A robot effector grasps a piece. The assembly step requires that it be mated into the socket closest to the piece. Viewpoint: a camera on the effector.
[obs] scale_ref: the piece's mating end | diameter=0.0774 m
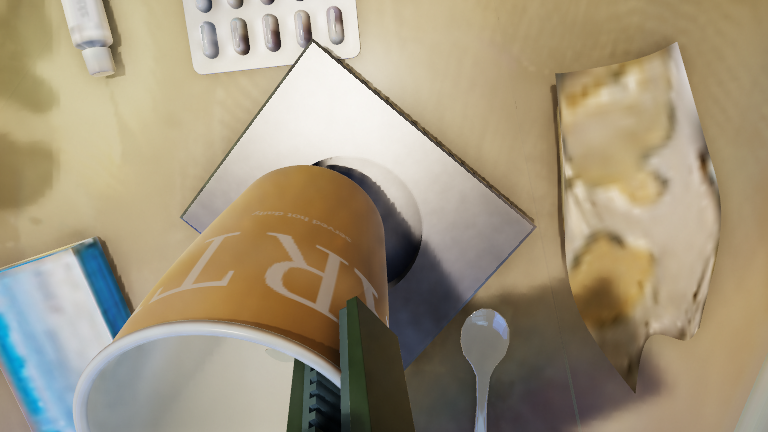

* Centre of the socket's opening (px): (347, 230)
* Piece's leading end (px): (310, 232)
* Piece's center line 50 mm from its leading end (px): (288, 289)
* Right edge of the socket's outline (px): (422, 231)
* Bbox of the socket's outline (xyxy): [275, 155, 422, 300]
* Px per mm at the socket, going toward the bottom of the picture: 1.9
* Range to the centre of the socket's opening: 26.8 cm
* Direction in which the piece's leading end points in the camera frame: [0.05, -0.46, 0.89]
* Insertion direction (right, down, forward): [0.07, -0.19, 0.98]
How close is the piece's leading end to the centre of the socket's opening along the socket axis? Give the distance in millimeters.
Hard to tell when looking along the axis: roughly 3 to 30 mm. A side view would settle it.
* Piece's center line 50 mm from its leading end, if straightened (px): (285, 258)
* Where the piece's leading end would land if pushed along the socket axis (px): (314, 227)
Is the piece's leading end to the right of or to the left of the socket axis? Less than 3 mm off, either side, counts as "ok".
Left
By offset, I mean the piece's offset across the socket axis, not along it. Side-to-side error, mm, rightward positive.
-17.7 mm
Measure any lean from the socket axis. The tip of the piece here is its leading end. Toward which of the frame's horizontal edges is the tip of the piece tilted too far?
Toward the top edge
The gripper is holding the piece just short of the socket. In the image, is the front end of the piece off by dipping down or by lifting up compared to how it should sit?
up
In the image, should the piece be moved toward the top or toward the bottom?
Bottom
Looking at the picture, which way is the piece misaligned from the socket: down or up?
Up
